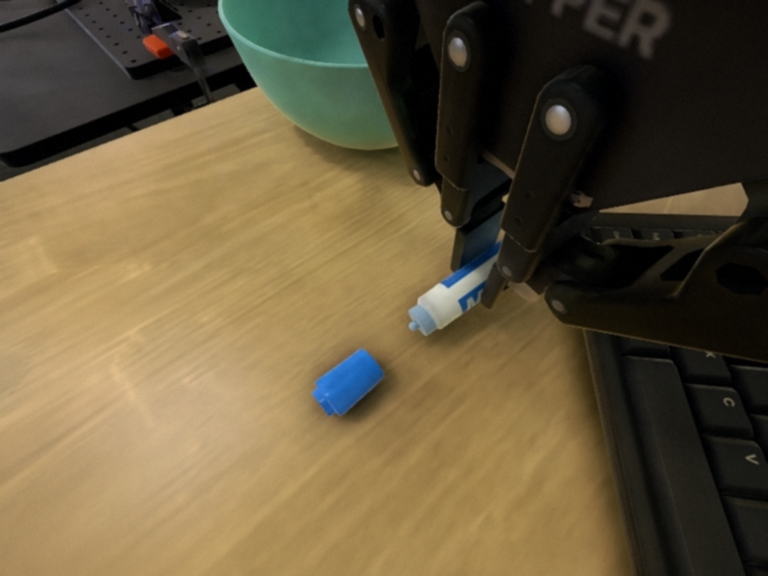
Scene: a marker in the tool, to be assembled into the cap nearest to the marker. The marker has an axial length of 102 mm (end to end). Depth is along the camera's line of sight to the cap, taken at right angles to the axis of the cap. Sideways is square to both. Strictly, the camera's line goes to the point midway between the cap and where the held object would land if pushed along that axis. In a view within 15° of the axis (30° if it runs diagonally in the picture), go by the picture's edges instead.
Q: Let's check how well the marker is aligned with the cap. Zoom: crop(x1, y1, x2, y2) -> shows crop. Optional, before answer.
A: crop(330, 190, 510, 370)
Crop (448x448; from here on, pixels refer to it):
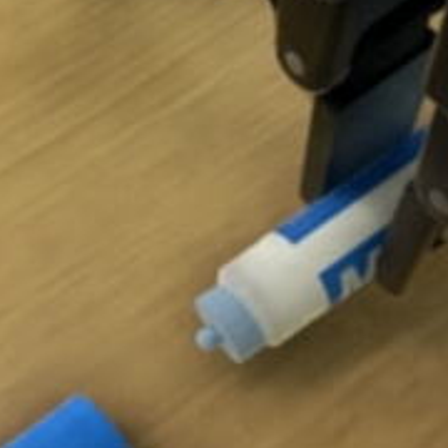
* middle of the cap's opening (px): (105, 429)
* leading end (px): (198, 345)
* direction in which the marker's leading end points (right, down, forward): [-0.82, 0.56, -0.14]
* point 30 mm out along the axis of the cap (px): (227, 324)
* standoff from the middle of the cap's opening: 21.6 mm
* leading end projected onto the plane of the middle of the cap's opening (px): (106, 424)
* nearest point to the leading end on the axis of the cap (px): (194, 352)
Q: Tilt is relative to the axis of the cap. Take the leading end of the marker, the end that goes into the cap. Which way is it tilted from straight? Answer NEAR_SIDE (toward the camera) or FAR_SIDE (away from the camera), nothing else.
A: FAR_SIDE
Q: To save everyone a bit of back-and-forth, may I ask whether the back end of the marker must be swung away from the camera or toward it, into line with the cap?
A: Away
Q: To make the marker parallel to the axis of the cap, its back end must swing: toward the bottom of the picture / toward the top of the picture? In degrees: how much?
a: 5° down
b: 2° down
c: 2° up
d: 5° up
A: d
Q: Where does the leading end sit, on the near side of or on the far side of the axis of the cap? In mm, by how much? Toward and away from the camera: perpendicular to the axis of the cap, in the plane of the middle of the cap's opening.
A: Can't tell exactly from this view: probably between 13.0 mm to the near side and 2.0 mm to the near side. A closer look or another angle would help.
